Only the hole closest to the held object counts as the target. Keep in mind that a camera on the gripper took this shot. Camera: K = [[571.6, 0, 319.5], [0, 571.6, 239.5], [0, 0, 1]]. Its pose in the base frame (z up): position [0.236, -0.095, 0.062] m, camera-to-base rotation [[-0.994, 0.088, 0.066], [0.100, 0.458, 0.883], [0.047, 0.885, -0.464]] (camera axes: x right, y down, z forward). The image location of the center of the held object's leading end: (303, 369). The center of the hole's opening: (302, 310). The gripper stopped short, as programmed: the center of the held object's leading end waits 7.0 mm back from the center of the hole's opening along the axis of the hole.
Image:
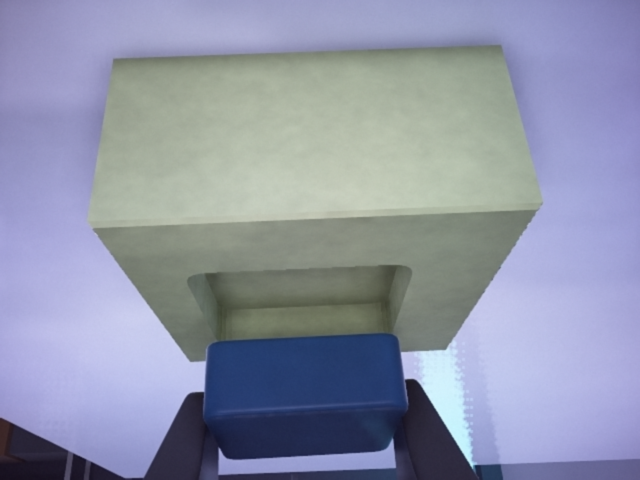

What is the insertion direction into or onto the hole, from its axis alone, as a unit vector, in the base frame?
[0.00, 0.00, -1.00]
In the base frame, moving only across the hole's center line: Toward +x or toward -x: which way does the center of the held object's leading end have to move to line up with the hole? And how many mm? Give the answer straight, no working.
1.6 mm -x
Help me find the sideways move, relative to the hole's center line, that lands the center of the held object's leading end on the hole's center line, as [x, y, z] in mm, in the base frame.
[-1.6, -12.0, 0.0]
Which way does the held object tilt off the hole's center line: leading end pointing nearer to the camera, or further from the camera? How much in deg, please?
5° further
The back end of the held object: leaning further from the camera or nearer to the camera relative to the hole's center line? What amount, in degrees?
5° nearer
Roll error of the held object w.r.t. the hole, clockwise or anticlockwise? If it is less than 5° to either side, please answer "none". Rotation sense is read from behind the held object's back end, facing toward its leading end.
none
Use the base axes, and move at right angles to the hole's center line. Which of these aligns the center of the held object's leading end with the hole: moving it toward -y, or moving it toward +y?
-y
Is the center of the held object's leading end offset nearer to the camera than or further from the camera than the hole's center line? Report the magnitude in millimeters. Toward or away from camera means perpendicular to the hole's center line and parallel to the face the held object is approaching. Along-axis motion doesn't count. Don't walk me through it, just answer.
12.1 mm further
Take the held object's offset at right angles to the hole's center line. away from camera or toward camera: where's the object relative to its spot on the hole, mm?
away from camera, 12.1 mm
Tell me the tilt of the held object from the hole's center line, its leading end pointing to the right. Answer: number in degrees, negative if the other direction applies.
-1
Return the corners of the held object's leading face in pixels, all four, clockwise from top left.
(203, 340), (401, 330), (380, 392), (227, 400)
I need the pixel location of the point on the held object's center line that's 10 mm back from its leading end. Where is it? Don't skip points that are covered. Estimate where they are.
(306, 424)
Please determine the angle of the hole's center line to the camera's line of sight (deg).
69
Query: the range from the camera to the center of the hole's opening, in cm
9.8 cm
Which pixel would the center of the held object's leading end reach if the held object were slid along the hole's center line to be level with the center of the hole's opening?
(302, 333)
